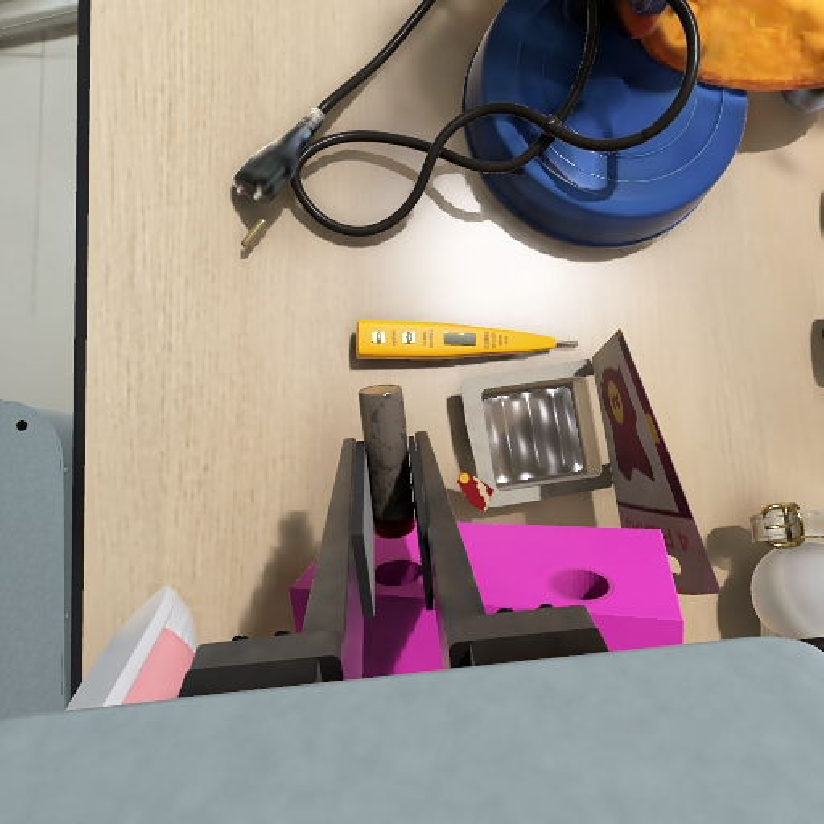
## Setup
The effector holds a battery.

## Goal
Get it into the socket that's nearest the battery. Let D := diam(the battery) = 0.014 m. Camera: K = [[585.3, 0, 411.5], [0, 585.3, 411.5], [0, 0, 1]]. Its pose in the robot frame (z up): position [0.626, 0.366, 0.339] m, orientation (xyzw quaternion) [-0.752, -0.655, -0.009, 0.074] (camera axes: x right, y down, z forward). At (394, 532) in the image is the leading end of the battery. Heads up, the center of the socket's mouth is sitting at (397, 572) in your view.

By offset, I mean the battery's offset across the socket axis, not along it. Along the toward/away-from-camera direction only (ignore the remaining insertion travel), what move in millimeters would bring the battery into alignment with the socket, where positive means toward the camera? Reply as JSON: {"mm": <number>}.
{"mm": 2}

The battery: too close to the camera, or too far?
Too far

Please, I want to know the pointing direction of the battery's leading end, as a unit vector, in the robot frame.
[0.93, -0.01, -0.36]

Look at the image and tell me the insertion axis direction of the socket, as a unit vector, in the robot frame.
[0.94, 0.00, -0.33]

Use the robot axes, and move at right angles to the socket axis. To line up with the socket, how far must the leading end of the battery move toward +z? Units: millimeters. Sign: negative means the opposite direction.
2

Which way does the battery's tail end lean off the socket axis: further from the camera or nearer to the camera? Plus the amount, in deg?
2 degrees nearer

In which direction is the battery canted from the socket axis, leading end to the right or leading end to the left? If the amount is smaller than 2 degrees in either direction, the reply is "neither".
neither

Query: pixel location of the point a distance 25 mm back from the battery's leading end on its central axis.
(387, 463)

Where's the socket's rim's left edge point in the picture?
(372, 575)

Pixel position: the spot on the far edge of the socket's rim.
(396, 560)

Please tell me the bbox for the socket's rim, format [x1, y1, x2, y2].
[372, 559, 422, 586]

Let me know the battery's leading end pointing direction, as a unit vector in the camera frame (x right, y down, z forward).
[0.08, 0.96, 0.27]

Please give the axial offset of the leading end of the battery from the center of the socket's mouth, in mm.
14

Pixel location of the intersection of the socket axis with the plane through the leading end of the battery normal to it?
(393, 535)

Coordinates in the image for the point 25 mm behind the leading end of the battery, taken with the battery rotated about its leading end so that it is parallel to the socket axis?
(386, 463)

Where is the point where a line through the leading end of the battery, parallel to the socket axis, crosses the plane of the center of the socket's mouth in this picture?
(399, 569)
